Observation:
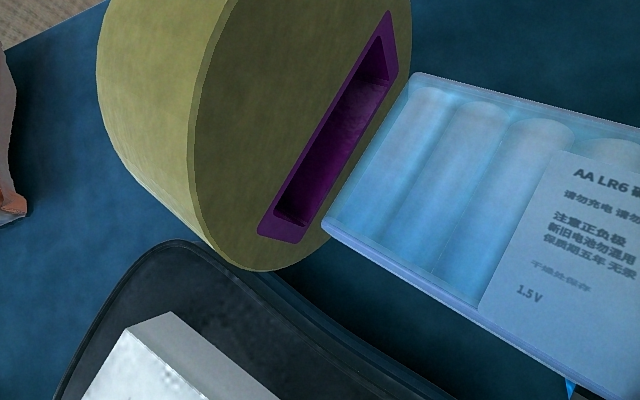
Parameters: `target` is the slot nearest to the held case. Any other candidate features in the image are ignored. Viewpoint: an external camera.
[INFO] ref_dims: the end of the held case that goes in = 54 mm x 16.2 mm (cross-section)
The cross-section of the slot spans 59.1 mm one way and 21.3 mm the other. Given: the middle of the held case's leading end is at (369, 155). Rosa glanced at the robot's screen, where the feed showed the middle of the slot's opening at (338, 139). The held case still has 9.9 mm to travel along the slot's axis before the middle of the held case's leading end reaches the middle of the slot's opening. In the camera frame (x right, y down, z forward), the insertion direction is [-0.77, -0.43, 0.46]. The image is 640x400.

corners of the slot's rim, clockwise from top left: (379, 31), (390, 82), (304, 228), (270, 214)
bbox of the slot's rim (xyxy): [270, 31, 390, 228]
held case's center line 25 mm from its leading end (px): (451, 189)
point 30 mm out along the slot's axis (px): (432, 177)
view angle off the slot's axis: 60 degrees
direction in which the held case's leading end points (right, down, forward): [-0.80, -0.44, 0.41]
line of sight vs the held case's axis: 72 degrees
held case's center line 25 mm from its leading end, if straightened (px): (452, 188)
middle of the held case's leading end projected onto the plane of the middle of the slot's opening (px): (343, 144)
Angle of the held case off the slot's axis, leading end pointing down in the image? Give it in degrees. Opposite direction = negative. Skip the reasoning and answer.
-1
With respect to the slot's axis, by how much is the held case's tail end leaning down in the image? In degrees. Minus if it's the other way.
1
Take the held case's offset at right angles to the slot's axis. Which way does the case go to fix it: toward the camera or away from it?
Toward the camera, 4.3 mm.
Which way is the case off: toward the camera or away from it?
Away from the camera, 4.3 mm.
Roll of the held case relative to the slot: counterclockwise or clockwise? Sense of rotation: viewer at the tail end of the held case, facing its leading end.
clockwise
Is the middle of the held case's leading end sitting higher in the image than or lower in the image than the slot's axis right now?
lower
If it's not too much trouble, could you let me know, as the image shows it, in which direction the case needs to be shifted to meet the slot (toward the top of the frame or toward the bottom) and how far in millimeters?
Toward the top of the frame, 0.9 mm
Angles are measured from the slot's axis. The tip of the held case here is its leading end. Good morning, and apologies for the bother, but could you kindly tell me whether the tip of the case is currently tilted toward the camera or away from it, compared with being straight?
Toward
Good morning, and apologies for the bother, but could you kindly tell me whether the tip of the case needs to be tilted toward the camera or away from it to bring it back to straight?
Away
